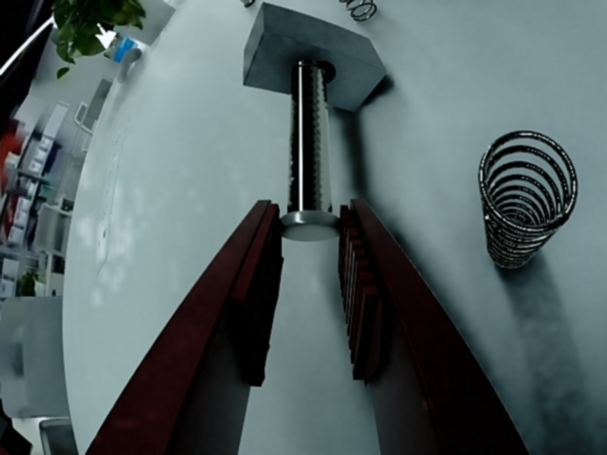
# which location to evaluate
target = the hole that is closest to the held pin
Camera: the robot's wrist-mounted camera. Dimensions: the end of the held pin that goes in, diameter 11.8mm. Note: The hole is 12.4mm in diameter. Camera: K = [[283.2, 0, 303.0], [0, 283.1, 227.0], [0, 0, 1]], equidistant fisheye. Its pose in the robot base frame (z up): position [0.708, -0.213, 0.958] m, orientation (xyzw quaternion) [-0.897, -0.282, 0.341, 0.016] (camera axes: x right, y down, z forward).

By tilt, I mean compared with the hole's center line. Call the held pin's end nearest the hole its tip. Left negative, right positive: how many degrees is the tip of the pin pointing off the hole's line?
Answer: 8°
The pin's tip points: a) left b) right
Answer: b
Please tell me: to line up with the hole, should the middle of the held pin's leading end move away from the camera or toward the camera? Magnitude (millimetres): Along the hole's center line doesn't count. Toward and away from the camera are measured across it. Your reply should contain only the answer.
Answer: Away, 4.0 mm
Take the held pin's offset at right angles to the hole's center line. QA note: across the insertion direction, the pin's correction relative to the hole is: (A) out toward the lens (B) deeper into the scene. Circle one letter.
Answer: B
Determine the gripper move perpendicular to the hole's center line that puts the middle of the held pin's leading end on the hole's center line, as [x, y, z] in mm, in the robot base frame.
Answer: [1.1, 1.3, -5.3]
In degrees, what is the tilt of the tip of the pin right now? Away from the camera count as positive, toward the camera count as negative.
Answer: -2°
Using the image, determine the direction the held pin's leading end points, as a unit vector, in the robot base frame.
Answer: [-0.66, 0.75, -0.02]
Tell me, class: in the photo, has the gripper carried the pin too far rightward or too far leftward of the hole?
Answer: It has carried it too far leftward.
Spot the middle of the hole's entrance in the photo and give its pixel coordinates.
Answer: x=319, y=73
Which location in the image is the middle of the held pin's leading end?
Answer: x=308, y=71
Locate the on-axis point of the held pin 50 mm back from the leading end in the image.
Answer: x=309, y=199
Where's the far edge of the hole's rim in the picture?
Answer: x=322, y=85
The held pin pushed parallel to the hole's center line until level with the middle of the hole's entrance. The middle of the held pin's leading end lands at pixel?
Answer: x=307, y=67
